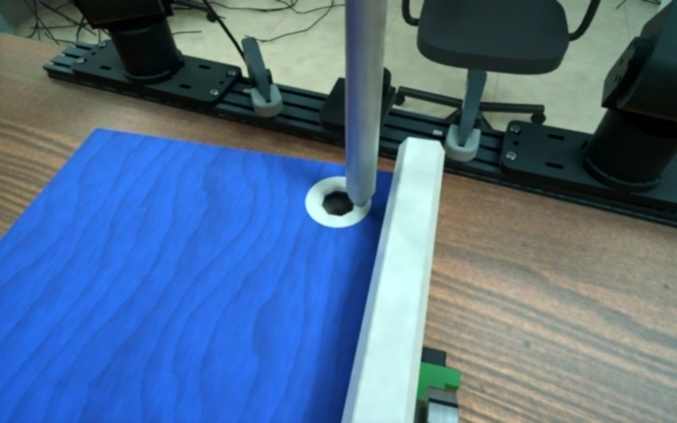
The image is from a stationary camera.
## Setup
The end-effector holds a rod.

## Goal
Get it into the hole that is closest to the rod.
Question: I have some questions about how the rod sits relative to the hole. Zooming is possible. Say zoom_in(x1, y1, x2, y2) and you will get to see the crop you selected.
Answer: zoom_in(290, 130, 430, 270)
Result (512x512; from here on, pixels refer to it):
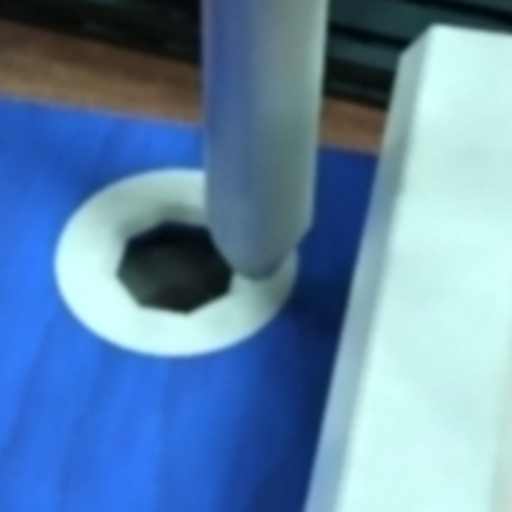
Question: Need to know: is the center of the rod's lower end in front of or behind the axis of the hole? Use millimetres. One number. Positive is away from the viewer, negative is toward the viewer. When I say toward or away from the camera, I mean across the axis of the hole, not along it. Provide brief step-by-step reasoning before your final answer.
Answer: Leading end at [255, 266], hole at [176, 258]
Gap along the axis ≈ 1.9 mm
Pushed straight in, it lands at [255, 282]
Its miss has a component of 24.8 px toward the viewer
Scale that way ≈ 10.39 px/mm
Offset = 24.8 / 10.39 = 2.4 mm
Answer: -2.4
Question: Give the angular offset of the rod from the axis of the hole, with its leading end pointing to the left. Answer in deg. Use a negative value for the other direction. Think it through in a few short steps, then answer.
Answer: Leading end at [255, 266]
20 mm back along its center line: [262, 58]
If it were straight, that would be at [261, 66]
The difference has a component of 1.7 px to the right
At about 15.85 px/mm, that's 1.7 / 15.85 = 0.1 mm
Its top leans asin(0.1 / 20) = 0° that way
Answer: 0
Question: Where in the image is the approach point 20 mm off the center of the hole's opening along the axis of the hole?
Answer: [169, 62]
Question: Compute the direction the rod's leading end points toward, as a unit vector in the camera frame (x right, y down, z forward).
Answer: [0.02, 0.65, 0.76]
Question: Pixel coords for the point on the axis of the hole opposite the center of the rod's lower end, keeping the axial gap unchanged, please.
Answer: [176, 242]
